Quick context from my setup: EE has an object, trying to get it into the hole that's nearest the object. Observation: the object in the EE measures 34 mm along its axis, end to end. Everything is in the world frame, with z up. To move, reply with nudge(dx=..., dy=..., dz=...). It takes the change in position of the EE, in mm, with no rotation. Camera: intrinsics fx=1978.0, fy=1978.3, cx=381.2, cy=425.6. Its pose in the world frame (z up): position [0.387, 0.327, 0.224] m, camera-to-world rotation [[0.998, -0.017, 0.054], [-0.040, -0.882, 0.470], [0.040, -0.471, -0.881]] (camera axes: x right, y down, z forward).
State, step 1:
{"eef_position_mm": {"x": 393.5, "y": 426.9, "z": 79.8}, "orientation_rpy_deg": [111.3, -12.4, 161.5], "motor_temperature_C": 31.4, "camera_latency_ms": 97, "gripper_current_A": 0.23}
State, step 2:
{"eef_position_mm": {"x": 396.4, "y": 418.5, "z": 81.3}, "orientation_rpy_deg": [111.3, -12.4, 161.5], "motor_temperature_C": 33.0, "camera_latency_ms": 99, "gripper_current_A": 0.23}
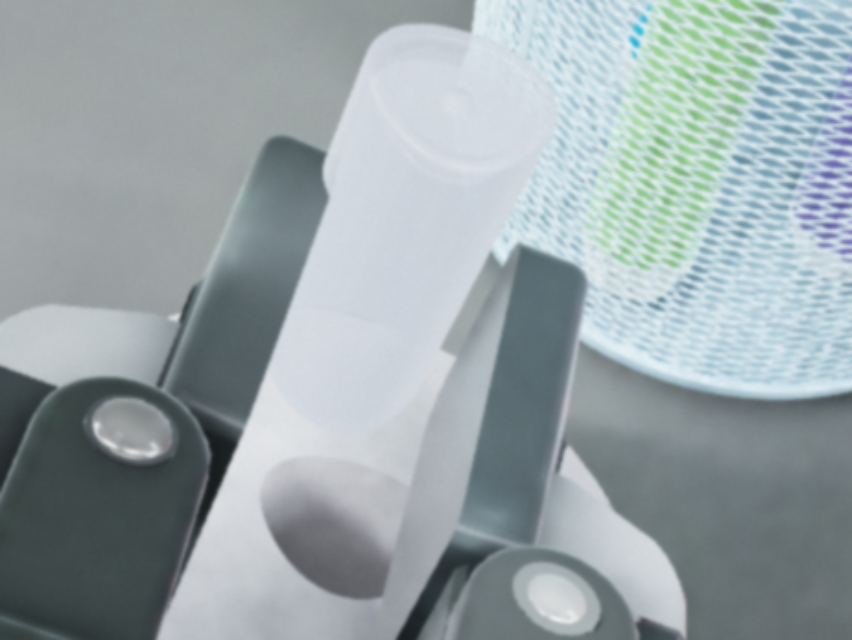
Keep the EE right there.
nudge(dx=0.0, dy=0.0, dz=0.0)
